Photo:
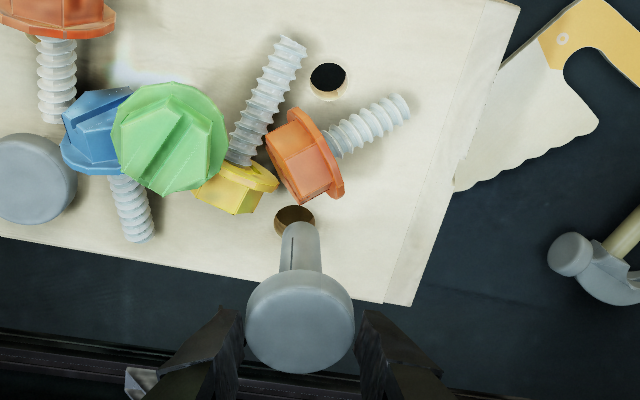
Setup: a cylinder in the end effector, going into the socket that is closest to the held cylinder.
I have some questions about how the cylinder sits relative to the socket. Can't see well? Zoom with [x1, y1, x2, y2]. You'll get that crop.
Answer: [220, 170, 370, 320]
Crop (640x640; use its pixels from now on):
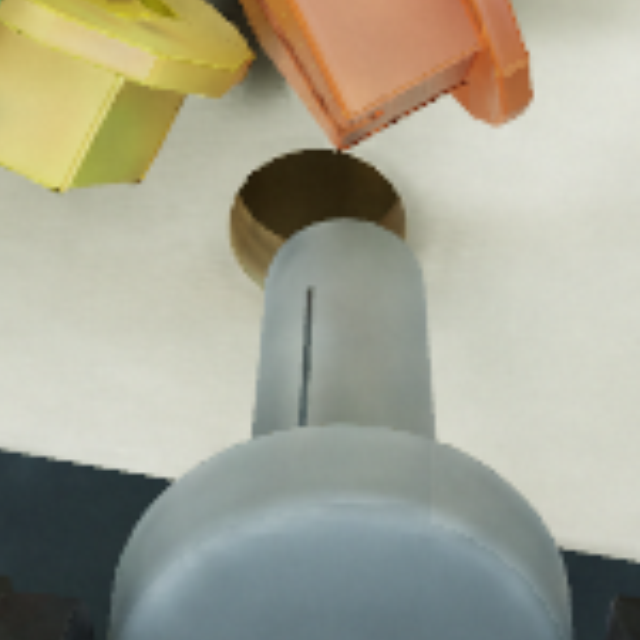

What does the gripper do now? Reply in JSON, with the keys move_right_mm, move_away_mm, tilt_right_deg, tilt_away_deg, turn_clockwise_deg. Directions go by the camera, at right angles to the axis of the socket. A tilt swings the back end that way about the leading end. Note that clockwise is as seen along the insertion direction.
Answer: {"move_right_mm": -2.5, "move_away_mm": -1.6, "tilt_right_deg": 0, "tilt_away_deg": -1, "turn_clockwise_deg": 0}

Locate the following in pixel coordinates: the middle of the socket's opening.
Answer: [317, 228]

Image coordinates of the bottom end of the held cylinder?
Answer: [345, 286]

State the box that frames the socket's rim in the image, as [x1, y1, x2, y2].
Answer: [229, 149, 407, 306]

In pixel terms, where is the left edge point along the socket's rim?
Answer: [227, 228]

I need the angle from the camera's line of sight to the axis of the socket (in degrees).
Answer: 28°

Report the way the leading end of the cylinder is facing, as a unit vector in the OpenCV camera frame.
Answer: [-0.02, -0.46, 0.89]

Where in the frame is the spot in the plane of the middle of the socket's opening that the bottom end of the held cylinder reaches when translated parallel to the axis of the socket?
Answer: [345, 244]

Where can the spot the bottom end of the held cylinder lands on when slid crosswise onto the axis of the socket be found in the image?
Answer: [316, 270]
